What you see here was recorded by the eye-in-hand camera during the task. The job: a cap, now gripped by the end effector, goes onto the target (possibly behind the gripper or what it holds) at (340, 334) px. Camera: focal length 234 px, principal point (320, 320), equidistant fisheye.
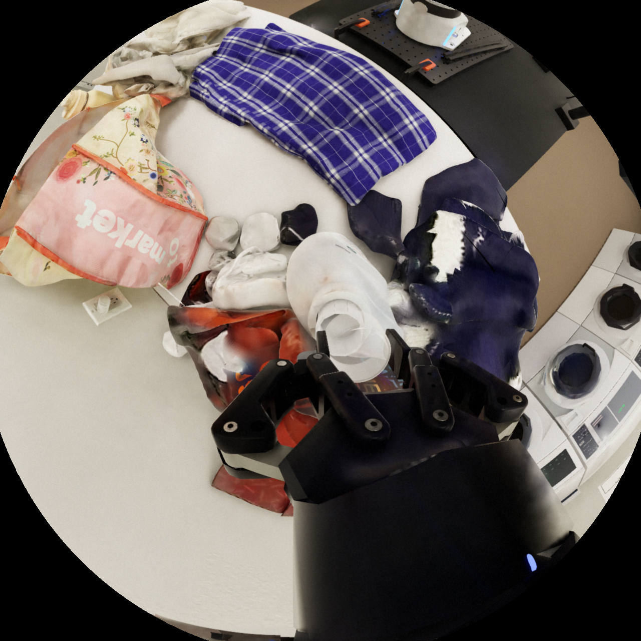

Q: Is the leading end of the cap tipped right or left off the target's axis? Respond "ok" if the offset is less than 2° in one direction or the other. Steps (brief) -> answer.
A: Leading end at (353, 339)
20 mm back along its center line: (358, 352)
If it were straight, that would be at (354, 352)
The difference has a component of 3.6 px right
At about 1.48 px/mm, that's 3.6 / 1.48 = 2.4 mm
Its back end leans asin(2.4 / 20) = 7° that way, so its leading end points left
=> left

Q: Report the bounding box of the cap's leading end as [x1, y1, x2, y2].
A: [323, 310, 382, 365]

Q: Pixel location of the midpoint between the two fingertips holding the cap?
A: (354, 339)

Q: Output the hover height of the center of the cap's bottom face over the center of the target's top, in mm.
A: 8.2

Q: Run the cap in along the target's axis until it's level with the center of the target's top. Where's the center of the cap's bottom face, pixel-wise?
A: (353, 334)
